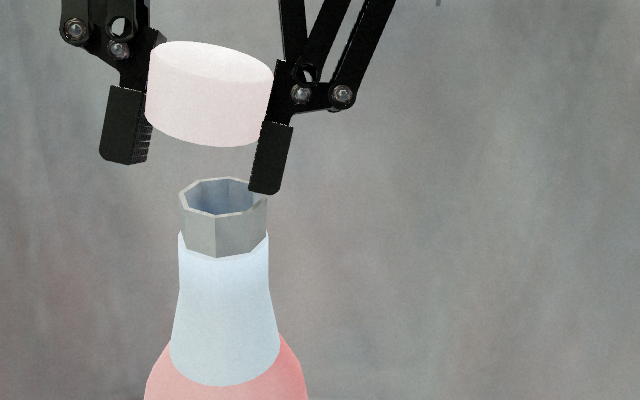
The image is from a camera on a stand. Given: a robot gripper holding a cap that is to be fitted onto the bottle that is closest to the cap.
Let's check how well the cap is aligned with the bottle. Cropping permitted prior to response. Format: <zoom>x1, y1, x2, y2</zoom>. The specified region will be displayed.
<zoom>70, 50, 330, 310</zoom>
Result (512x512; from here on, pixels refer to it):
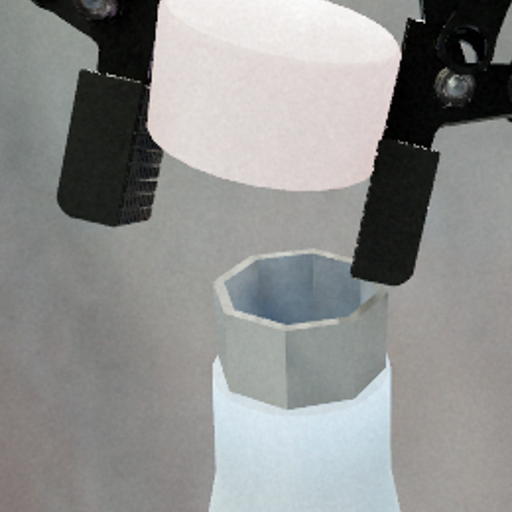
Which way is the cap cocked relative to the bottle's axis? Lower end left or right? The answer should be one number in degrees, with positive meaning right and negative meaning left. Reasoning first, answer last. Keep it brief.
Lower end at (266, 138)
10 mm back along its center line: (277, 66)
If it were straight, that would be at (263, 64)
The difference has a component of 13.9 px right
At about 8.05 px/mm, that's 13.9 / 8.05 = 1.7 mm
Its rear end leans asin(1.7 / 10) = 10° that way, so its lower end points left
Answer: -10
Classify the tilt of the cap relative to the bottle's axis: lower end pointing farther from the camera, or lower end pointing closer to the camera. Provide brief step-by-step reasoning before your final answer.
Lower end at (266, 138)
10 mm back along its center line: (277, 66)
If it were straight, that would be at (263, 64)
The difference has a component of 0.9 px closer to the camera
At about 2.28 px/mm, that's 0.9 / 2.28 = 0.4 mm
Its rear end leans asin(0.4 / 10) = 2° that way, so its lower end points farther from the camera
Answer: Farther
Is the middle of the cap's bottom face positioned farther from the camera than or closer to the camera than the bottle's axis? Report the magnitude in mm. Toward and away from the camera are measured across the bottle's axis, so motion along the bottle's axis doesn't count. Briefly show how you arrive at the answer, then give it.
Lower end at (266, 138), bottle at (301, 286)
Gap along the axis ≈ 22.2 mm
Pushed straight on, it lands at (272, 287)
Its miss has a component of 0.4 px closer to the camera
Scale that way ≈ 3.33 px/mm
Offset = 0.4 / 3.33 = 0.1 mm
Answer: 0.1 mm closer
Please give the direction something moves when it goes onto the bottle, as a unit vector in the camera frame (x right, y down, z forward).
[-0.07, 0.88, 0.48]
